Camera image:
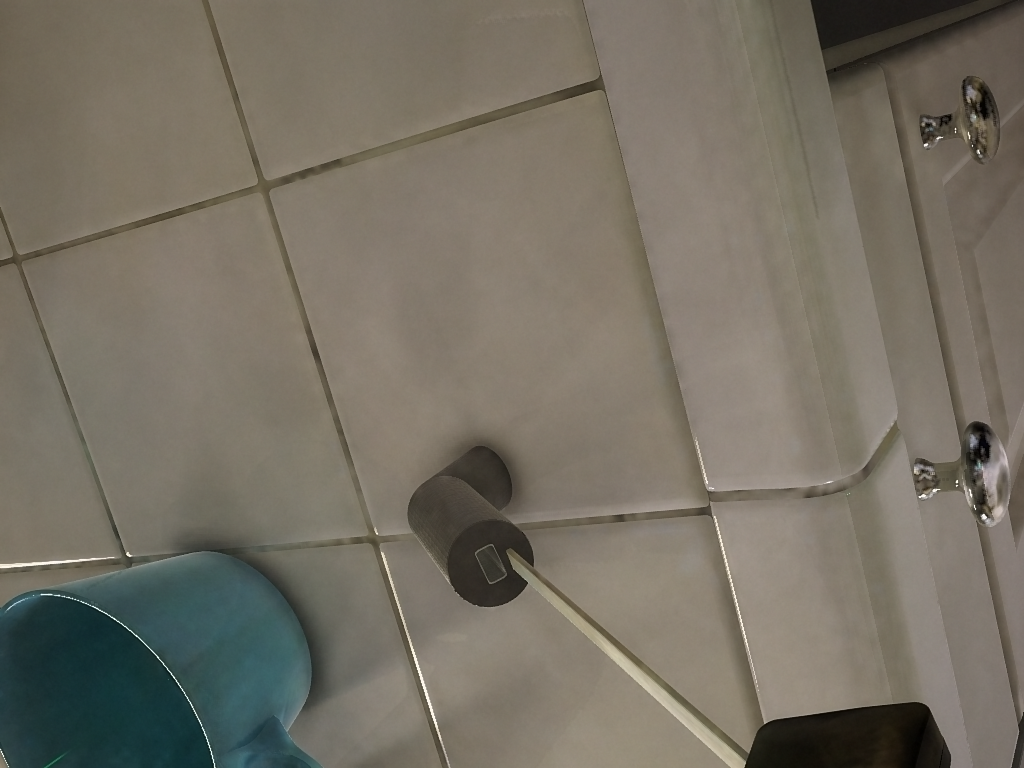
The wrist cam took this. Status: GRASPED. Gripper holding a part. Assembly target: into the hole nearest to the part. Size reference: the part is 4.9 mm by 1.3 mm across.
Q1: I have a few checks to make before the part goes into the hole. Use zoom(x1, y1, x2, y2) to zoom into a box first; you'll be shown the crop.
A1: zoom(450, 520, 570, 640)
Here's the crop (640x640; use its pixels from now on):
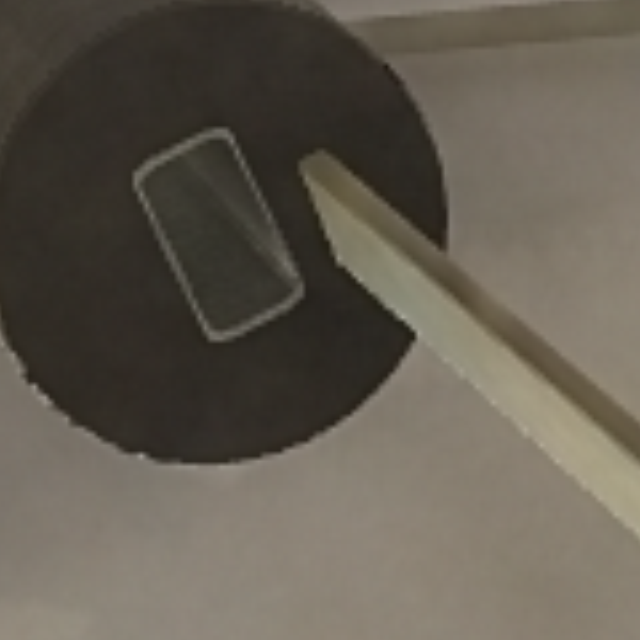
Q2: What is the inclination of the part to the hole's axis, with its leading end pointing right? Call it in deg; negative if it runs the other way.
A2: -4
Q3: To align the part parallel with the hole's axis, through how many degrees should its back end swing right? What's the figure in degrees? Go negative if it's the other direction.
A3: -4
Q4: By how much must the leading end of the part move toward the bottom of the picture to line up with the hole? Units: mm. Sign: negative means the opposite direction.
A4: 2.7
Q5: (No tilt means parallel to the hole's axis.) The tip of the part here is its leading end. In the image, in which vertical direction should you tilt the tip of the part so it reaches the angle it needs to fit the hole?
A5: Down
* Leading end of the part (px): [332, 206]
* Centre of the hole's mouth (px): [219, 234]
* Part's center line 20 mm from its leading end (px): [484, 341]
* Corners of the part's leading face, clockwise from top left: [296, 160], [325, 147], [367, 252], [339, 266]
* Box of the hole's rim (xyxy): [134, 130, 302, 339]
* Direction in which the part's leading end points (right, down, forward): [-0.29, -0.12, 0.95]
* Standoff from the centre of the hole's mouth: 7.2 mm
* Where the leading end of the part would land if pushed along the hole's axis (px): [293, 168]
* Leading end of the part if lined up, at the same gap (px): [256, 275]
